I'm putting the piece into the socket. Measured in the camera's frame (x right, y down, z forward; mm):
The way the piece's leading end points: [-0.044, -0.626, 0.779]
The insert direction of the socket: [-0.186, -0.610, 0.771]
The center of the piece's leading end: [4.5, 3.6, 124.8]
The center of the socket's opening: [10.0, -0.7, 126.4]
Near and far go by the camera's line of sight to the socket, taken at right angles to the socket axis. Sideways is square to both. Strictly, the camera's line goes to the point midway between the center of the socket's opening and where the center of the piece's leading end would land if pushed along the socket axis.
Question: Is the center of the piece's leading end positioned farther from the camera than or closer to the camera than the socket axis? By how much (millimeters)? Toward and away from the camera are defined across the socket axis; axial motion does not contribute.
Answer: 0 mm
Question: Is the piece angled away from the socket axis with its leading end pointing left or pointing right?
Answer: right
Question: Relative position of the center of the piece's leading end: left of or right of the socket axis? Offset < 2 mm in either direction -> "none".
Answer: left
